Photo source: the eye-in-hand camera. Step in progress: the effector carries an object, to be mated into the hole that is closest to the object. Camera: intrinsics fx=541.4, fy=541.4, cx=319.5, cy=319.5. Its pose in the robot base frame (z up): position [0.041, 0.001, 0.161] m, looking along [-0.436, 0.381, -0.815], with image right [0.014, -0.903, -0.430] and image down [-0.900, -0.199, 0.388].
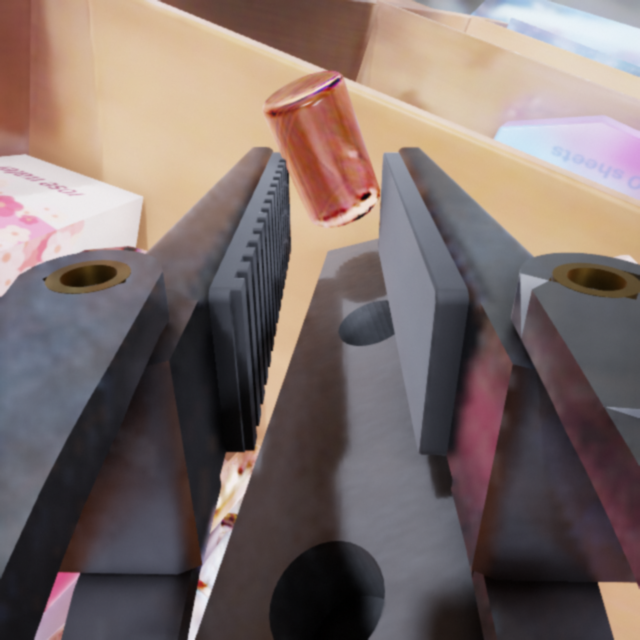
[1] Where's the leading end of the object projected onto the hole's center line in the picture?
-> (333, 218)
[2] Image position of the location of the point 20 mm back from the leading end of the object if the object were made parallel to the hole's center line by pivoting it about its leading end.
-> (310, 109)
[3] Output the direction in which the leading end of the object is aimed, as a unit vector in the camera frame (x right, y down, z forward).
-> [0.35, 0.71, 0.61]
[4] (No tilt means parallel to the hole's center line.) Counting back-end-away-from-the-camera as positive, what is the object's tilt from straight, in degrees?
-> -8 degrees
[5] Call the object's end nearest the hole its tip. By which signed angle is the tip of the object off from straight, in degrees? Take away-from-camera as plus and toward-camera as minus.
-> +8°
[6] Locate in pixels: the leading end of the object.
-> (345, 206)
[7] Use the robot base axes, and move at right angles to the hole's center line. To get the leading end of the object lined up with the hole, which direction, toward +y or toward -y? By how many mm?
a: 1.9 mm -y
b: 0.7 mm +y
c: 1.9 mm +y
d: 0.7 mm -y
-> b
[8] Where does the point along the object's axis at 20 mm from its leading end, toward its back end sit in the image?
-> (309, 113)
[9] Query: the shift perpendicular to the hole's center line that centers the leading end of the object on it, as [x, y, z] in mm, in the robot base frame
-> [-1.4, 0.7, 4.4]
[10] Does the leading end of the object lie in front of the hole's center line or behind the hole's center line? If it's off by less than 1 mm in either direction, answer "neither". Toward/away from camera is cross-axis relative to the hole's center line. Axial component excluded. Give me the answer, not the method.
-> behind
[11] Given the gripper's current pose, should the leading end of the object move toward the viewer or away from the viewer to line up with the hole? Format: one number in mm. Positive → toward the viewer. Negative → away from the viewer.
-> 3.5
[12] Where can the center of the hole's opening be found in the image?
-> (372, 322)
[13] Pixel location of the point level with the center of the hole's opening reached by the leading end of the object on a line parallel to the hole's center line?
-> (382, 309)
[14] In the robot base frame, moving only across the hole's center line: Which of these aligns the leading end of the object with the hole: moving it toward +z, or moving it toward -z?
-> +z
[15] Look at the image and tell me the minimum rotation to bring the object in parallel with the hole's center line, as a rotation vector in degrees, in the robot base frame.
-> [-3, 7, 3]
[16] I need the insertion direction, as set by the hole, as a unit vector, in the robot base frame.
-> [-0.93, -0.28, -0.25]
